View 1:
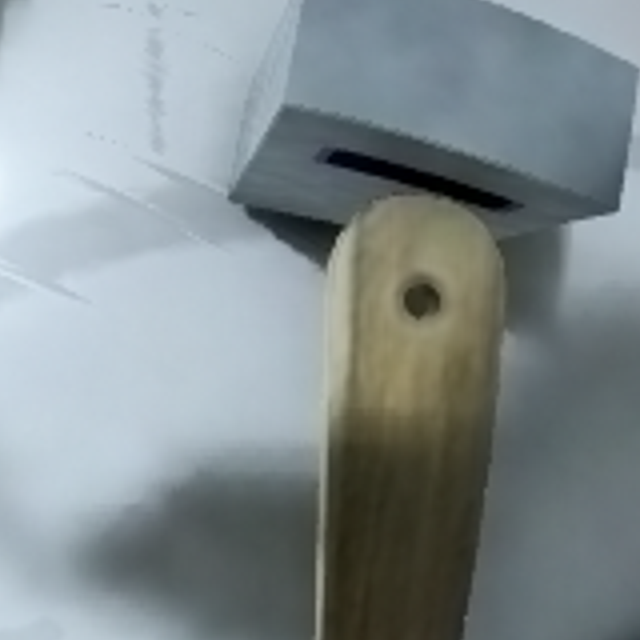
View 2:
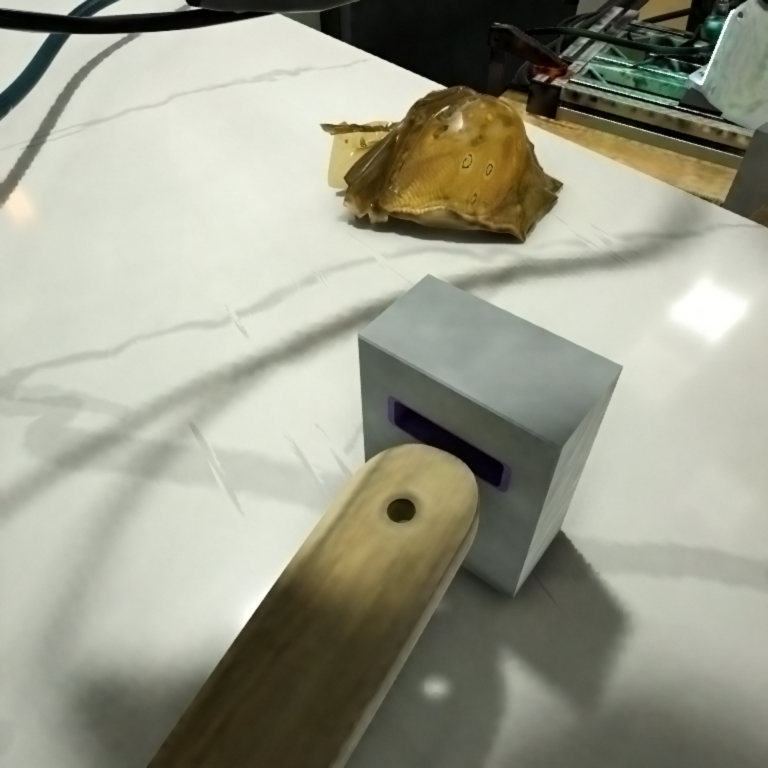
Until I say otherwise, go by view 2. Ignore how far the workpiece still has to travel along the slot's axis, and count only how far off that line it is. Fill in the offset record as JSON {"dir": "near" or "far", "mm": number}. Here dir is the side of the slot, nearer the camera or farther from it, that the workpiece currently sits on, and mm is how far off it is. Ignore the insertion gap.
{"dir": "far", "mm": 1.7}
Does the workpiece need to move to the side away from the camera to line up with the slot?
No
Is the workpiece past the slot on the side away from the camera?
Yes
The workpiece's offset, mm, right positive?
1.9 mm
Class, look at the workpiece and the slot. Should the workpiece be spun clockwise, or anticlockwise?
clockwise
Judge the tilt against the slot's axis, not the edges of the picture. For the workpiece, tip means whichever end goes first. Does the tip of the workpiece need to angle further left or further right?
Further right
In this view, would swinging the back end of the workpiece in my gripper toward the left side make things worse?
No
